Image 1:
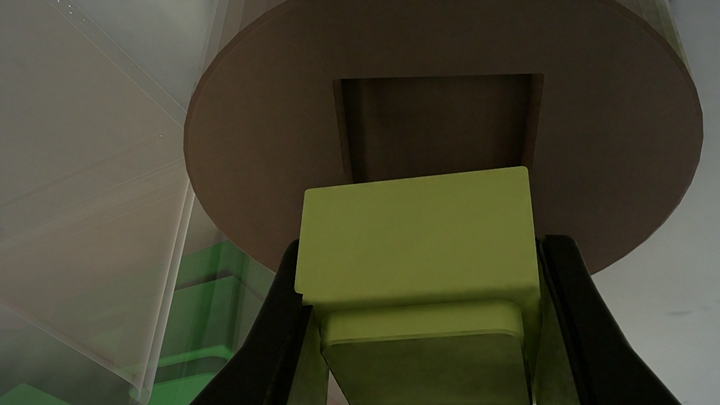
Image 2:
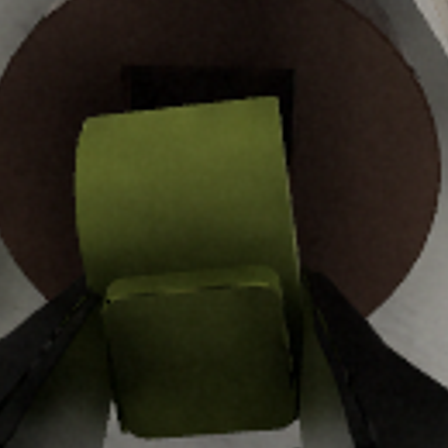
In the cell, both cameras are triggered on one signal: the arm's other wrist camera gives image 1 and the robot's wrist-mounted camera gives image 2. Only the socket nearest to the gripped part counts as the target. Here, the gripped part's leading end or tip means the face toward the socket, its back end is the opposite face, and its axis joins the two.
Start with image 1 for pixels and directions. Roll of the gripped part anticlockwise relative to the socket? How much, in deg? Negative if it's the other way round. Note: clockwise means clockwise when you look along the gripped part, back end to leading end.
9
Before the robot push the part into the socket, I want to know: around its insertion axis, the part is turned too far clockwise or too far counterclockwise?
Too far counterclockwise
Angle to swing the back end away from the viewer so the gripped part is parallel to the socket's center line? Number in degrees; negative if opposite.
-1
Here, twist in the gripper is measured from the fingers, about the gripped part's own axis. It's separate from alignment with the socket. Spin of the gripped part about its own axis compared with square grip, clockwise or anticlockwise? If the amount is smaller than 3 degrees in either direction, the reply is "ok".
Anticlockwise
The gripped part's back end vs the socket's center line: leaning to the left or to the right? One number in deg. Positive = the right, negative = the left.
-1
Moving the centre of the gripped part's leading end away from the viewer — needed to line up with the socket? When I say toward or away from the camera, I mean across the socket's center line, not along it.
No
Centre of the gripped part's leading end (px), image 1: [437, 269]
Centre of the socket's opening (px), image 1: [437, 179]
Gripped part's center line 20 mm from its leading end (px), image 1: [439, 382]
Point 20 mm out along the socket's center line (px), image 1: [439, 273]
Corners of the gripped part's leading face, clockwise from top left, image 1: [303, 188], [527, 164], [545, 333], [373, 344]
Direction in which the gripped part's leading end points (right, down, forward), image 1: [0.05, -0.79, 0.61]
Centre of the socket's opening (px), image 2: [207, 183]
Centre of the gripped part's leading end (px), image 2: [202, 233]
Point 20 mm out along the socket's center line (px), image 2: [200, 241]
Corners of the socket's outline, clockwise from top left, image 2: [120, 63], [297, 68], [287, 292], [127, 285]
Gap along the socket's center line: 18.6 mm
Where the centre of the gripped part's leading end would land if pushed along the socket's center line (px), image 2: [209, 179]
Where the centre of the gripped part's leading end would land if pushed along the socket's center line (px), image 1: [435, 182]
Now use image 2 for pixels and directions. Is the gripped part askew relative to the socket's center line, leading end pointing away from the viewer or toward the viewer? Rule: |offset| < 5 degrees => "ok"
ok
